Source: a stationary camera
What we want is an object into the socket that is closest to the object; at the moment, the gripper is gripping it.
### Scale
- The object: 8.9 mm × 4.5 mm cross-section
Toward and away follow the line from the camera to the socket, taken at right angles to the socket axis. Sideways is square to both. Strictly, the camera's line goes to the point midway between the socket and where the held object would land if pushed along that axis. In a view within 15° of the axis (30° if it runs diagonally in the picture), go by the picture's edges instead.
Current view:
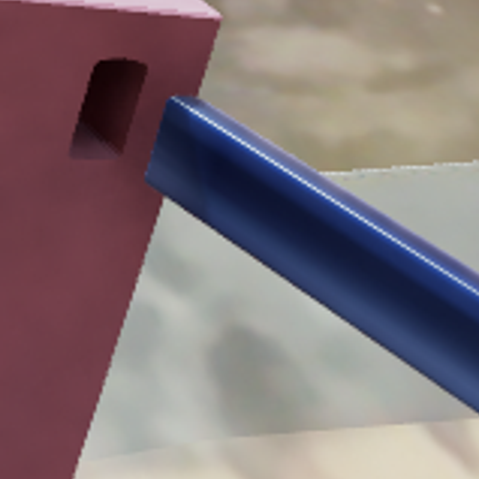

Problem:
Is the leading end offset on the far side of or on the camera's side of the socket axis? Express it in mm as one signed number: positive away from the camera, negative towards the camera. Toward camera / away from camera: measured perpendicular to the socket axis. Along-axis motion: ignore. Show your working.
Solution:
Leading end at (174, 139), socket at (108, 109)
Gap along the axis ≈ 4.5 mm
Pushed straight in, it lands at (147, 117)
Its miss has a component of 34.4 px away from the camera
Scale that way ≈ 8.16 px/mm
Offset = 34.4 / 8.16 = 4.2 mm
=> +4.2

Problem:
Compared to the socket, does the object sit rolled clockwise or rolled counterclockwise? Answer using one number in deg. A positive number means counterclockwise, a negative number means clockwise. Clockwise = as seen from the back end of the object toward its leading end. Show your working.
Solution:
Across its leading end, its midline runs from (161, 184) to (187, 94)
Matched to the socket, that would run from (163, 184) to (185, 94)
So it's rolled about 3° clockwise
=> -3

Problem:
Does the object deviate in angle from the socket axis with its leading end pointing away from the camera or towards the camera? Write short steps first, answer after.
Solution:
Leading end at (174, 139)
30 mm back along its center line: (382, 276)
If it were straight, that would be at (378, 308)
The difference has a component of 16.1 px towards the camera
At about 7.23 px/mm, that's 16.1 / 7.23 = 2.2 mm
Its back end leans asin(2.2 / 30) = 4° that way, so its leading end points away from the camera
=> Away

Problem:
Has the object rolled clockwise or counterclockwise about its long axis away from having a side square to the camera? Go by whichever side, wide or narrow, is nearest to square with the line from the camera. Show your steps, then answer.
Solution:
Across its leading end, its midline runs from (161, 184) to (187, 94)
Square to the camera, that would run from (147, 179) to (201, 99)
So it's rolled about 22° counterclockwise
=> Counterclockwise

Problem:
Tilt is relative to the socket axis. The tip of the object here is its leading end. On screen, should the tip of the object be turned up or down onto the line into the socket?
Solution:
up

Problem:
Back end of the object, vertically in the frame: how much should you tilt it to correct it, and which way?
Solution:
4°, down

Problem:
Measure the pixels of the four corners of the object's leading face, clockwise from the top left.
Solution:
(167, 92), (207, 97), (181, 185), (141, 183)

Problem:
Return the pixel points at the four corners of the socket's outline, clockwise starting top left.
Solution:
(96, 56), (150, 60), (119, 159), (66, 159)

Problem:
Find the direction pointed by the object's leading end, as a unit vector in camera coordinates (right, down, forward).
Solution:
[-0.71, -0.44, 0.55]

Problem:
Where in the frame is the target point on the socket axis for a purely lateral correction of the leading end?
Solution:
(135, 132)

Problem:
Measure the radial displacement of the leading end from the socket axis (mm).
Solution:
4.6 mm
